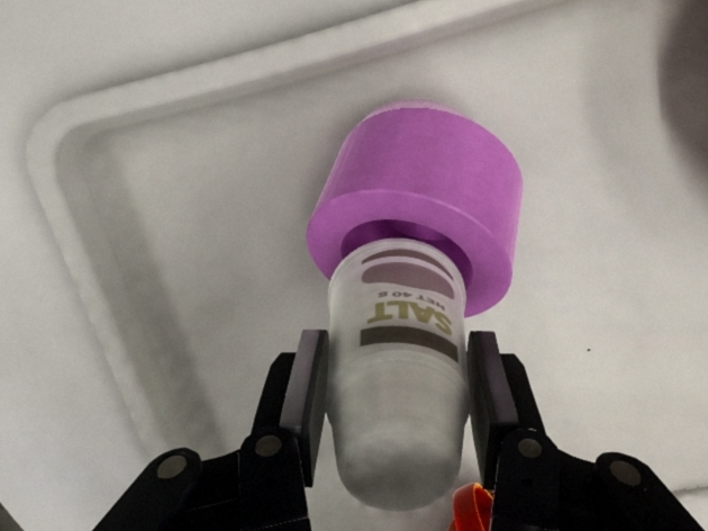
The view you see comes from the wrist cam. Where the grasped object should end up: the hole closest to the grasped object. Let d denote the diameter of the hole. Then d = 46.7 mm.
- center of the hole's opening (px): x=405, y=264
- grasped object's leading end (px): x=396, y=297
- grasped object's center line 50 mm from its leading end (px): x=398, y=409
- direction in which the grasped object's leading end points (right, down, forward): [0.00, -0.46, 0.89]
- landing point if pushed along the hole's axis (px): x=405, y=266
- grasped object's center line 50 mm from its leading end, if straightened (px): x=355, y=445
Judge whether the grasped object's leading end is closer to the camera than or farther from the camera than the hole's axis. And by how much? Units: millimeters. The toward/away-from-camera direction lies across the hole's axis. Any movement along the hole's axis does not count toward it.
farther, 0.9 mm
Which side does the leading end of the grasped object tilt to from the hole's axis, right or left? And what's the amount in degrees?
left, 9°
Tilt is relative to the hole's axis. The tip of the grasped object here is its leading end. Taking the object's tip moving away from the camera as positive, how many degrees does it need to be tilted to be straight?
-25°
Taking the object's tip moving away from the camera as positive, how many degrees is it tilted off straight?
25°
